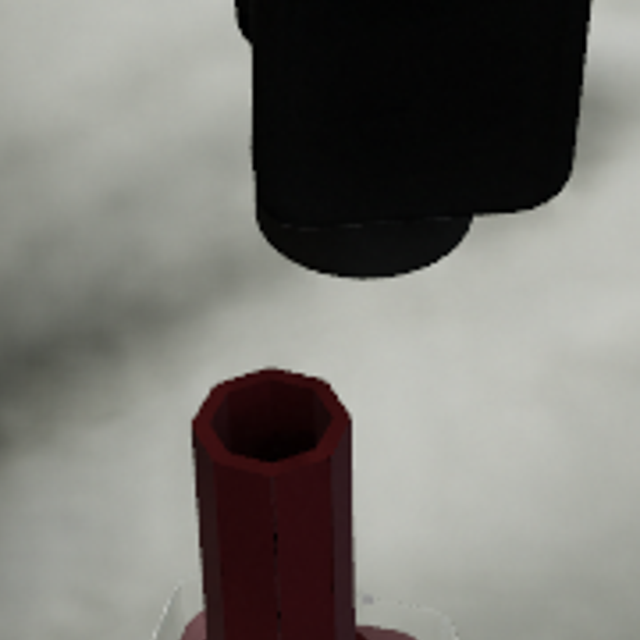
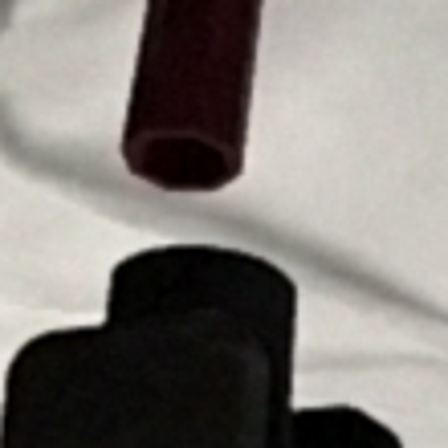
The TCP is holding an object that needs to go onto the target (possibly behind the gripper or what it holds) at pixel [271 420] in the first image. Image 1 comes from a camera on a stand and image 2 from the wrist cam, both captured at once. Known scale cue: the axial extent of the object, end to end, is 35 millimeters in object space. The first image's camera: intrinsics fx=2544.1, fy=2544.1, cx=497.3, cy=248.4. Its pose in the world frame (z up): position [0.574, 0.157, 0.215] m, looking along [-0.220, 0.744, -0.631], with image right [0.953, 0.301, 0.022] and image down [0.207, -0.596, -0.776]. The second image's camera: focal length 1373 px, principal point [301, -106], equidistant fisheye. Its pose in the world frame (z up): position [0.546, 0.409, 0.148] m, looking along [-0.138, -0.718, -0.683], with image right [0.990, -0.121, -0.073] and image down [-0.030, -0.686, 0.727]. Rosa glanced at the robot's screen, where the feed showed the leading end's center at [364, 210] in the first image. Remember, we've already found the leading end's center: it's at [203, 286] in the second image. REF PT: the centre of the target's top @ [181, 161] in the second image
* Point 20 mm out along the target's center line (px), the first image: [262, 224]
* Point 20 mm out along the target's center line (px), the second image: [155, 340]
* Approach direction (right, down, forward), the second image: [0.07, -0.73, 0.68]
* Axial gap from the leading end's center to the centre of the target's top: 18 mm
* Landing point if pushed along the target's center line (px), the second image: [224, 123]
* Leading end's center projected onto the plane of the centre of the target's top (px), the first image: [366, 380]
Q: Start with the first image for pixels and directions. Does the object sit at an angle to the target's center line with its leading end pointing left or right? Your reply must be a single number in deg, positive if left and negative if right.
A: 1
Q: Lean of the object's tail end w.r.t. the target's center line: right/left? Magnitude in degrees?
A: Right, 1°
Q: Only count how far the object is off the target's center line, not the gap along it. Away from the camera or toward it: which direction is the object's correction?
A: Toward the camera.
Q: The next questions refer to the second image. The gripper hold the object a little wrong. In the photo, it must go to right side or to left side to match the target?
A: Left side
